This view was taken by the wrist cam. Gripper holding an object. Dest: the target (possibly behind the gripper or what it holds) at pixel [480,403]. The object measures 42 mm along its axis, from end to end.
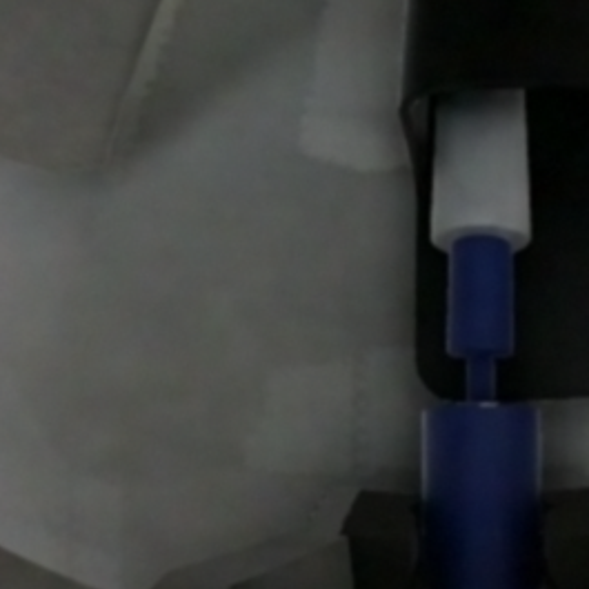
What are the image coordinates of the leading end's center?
[481, 412]

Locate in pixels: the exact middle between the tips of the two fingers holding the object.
[481, 524]

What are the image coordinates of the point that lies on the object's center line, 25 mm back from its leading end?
[482, 561]

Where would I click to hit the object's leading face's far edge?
[481, 418]

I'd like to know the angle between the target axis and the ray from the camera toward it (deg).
88°

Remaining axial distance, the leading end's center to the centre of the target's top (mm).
2 mm

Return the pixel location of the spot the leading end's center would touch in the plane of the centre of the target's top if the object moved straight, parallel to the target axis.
[481, 403]

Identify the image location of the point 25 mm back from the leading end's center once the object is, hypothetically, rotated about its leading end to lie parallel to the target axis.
[482, 559]

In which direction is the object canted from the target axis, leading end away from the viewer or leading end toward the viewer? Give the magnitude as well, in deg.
Away, 5°

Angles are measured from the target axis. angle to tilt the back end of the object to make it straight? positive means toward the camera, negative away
-5°

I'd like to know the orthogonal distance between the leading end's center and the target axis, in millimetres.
0 mm
